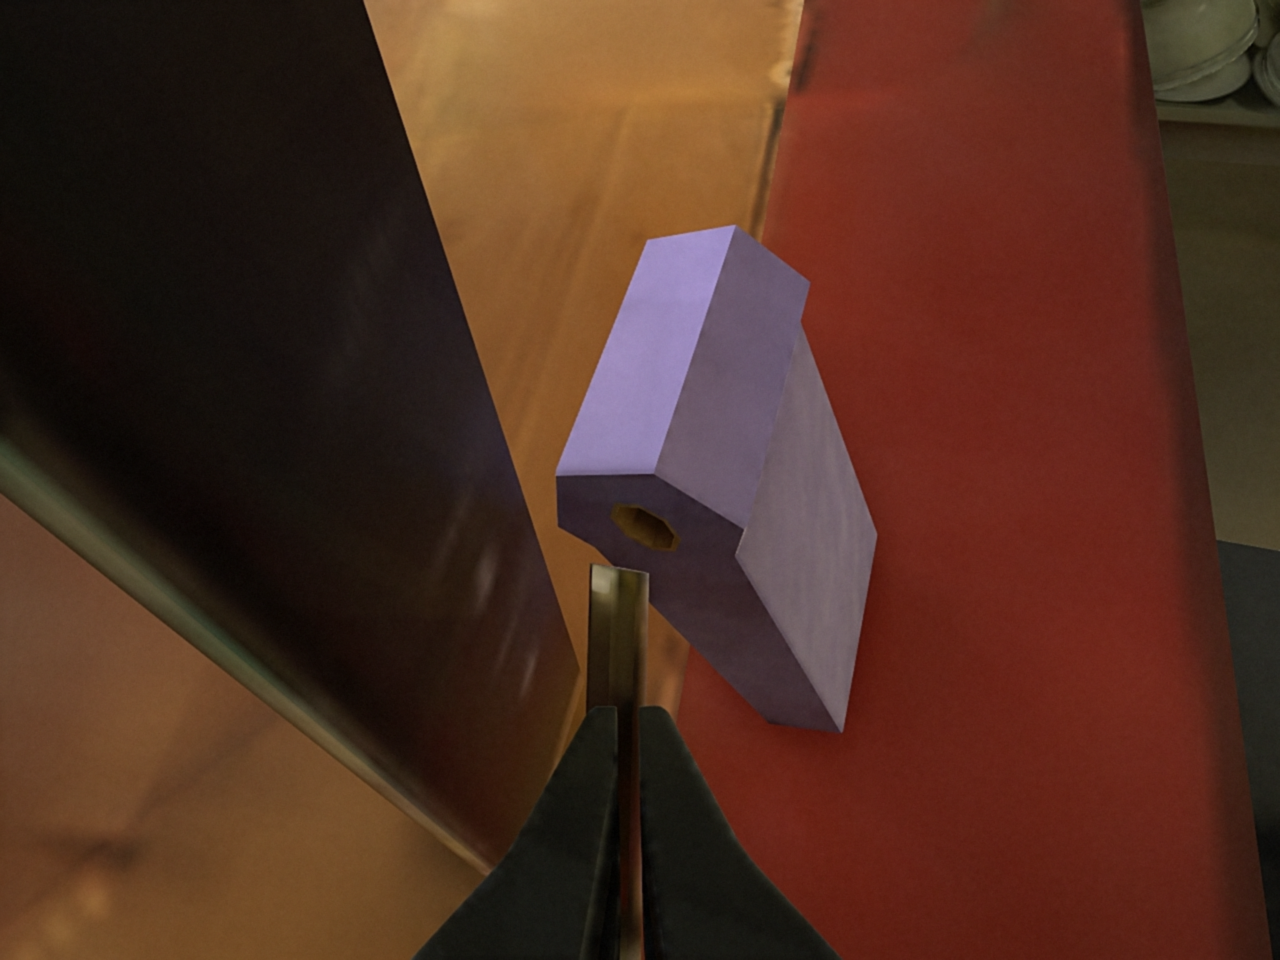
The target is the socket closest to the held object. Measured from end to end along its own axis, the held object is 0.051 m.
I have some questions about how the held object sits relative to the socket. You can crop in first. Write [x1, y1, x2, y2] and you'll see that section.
[450, 470, 760, 780]
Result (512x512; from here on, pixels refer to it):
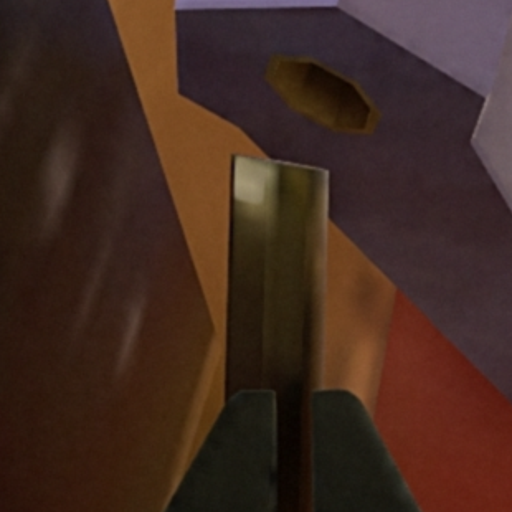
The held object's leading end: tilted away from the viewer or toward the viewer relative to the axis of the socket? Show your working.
If it were straight, the held object would be seen about 66° from end-on
It's seen about 89° from end-on
Its back end leans 89 - 66 = 23° away from the viewer, so its leading end points toward the viewer
Answer: toward
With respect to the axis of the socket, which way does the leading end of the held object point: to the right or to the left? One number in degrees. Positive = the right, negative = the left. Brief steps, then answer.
Leading end at (280, 154)
10 mm back along its center line: (277, 287)
If it were straight, that would be at (240, 273)
The difference has a component of 39.4 px to the right
At about 13.46 px/mm, that's 39.4 / 13.46 = 2.9 mm
Its back end leans asin(2.9 / 10) = 17° that way, so its leading end points to the left
Answer: -17
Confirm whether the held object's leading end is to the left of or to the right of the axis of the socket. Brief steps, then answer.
Leading end at (280, 154), socket at (322, 95)
Gap along the axis ≈ 6.0 mm
Pushed straight in, it lands at (302, 88)
Its miss has a component of 21.8 px to the left
Scale that way ≈ 12.77 px/mm
Offset = 21.8 / 12.77 = 1.7 mm
Answer: left
